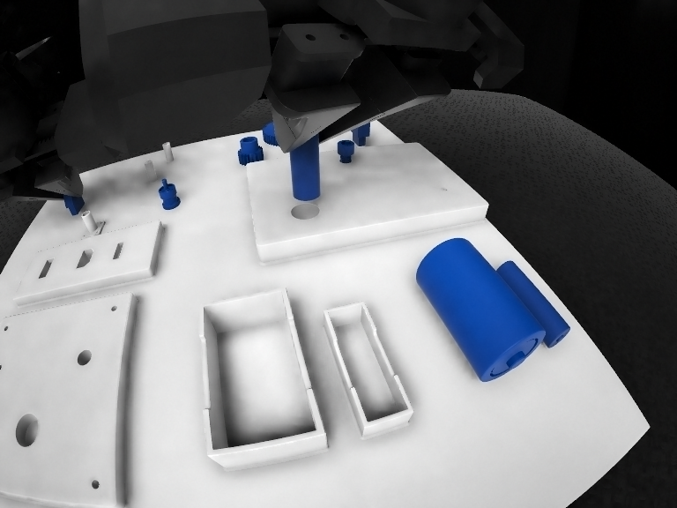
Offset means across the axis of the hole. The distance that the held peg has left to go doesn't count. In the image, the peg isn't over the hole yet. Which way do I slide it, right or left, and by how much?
Left, 1.6 mm
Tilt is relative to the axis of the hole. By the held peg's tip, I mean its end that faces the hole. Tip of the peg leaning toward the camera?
Yes
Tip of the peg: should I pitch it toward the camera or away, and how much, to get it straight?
Away, 4°
